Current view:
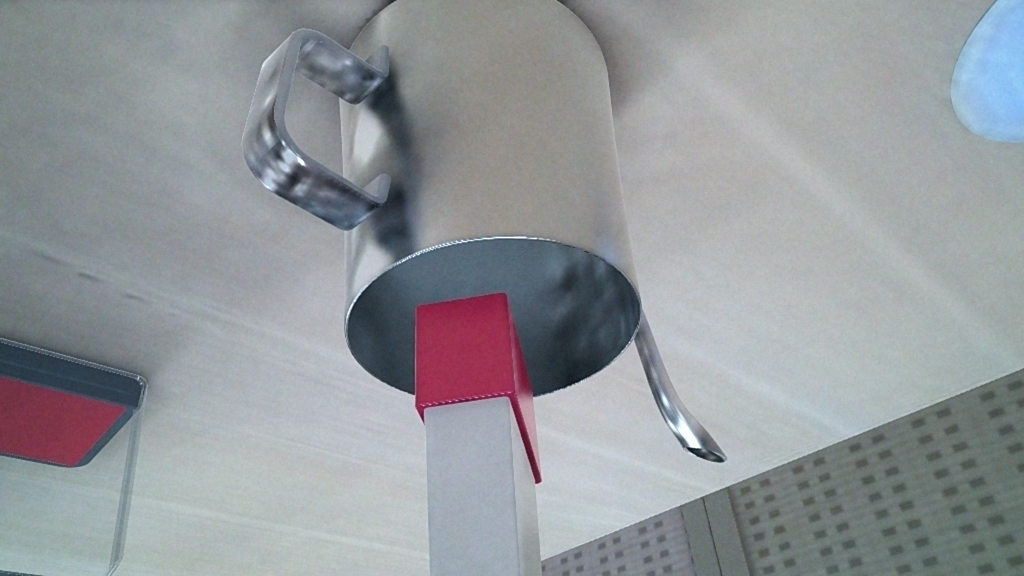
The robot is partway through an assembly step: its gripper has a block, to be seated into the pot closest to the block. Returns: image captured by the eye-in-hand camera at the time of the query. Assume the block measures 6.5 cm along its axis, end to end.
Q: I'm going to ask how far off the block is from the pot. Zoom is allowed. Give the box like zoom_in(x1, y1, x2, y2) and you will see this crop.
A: zoom_in(190, 16, 750, 576)
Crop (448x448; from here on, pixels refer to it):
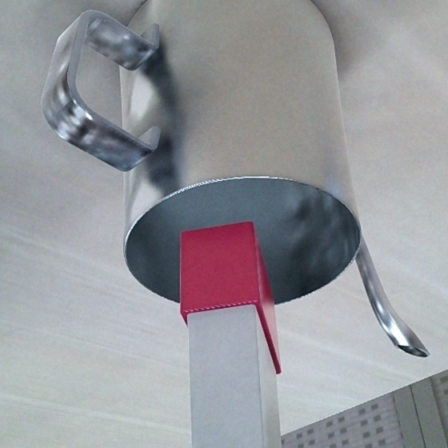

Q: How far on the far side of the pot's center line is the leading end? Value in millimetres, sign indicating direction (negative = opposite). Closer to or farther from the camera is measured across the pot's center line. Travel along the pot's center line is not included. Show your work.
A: Leading end at x=231, y=269, pot at x=244, y=253
Gap along the axis ≈ 5.4 mm
Pushed straight in, it lands at x=230, y=252
Its miss has a component of 1.5 px closer to the camera
Scale that way ≈ 2.06 px/mm
Offset = 1.5 / 2.06 = 0.7 mm
Answer: -0.7

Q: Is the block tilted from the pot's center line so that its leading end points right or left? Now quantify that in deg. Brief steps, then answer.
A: Leading end at x=231, y=269
30 mm back along its center line: x=237, y=377
If it were straight, that would be at x=238, y=379
The difference has a component of 1.1 px left
At about 4.32 px/mm, that's 1.1 / 4.32 = 0.3 mm
Its tail end leans asin(0.3 / 30) = 1° that way, so its leading end points right
Answer: right, 1 degree

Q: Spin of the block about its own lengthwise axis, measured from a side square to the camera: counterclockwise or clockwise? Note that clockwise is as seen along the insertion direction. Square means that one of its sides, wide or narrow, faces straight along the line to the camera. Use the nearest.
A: counterclockwise

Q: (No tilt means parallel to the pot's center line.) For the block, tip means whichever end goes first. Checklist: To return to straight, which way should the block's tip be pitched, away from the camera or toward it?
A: The tip should be pitched 2° toward the camera.

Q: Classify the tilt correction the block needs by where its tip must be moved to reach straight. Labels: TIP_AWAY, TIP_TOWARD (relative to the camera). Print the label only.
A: TIP_TOWARD

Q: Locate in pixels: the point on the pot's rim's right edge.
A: x=358, y=244

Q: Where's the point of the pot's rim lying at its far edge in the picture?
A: x=247, y=308

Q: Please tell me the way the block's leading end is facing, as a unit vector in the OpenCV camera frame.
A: [-0.07, -0.77, 0.63]

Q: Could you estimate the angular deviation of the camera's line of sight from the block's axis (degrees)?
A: 56 degrees
